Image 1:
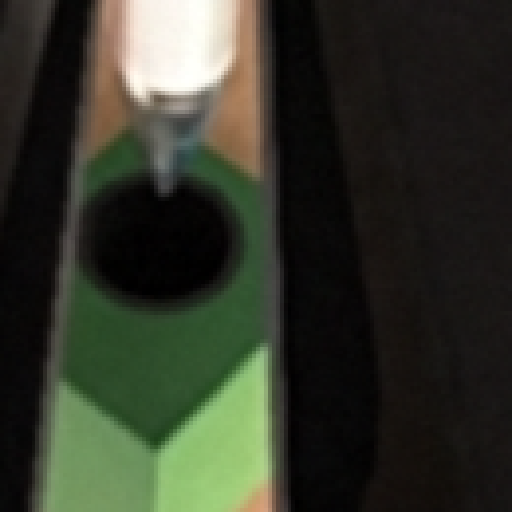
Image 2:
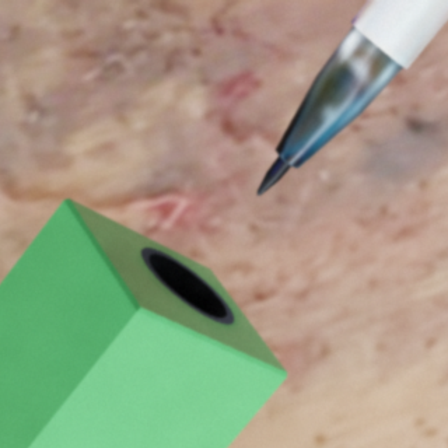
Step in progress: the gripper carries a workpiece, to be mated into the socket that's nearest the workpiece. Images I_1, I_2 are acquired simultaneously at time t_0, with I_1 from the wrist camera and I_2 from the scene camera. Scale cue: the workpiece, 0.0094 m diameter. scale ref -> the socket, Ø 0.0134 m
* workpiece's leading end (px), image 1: [164, 193]
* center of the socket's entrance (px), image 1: [159, 240]
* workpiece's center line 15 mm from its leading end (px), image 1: [169, 107]
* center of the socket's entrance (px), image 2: [188, 285]
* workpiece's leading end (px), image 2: [257, 195]
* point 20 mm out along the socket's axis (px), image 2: [278, 173]
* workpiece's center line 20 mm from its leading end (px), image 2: [353, 76]
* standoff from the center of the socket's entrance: 16.4 mm
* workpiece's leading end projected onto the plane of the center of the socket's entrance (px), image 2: [182, 289]
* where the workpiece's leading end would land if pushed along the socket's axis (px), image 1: [160, 271]
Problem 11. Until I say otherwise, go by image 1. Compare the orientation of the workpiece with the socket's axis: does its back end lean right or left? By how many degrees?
0°
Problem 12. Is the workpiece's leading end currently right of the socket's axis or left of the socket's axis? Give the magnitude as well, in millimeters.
0.2 mm right
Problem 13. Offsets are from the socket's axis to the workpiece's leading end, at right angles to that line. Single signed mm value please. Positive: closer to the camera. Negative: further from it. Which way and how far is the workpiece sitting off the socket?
3.4
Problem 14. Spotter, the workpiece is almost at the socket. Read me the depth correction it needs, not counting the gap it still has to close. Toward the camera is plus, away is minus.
-3.4 mm
